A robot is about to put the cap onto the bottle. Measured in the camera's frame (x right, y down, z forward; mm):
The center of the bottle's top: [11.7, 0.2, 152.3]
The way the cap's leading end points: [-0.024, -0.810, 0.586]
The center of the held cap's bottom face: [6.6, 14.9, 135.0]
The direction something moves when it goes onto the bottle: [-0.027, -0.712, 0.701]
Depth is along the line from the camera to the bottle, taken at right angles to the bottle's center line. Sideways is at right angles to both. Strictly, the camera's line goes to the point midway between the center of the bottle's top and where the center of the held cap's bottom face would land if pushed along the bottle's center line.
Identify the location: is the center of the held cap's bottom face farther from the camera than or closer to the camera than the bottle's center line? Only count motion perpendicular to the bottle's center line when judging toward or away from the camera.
Closer

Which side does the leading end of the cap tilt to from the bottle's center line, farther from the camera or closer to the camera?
Closer

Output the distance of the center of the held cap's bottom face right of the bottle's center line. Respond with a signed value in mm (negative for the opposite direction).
-5.5

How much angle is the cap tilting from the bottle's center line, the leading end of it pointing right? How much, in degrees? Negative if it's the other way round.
1
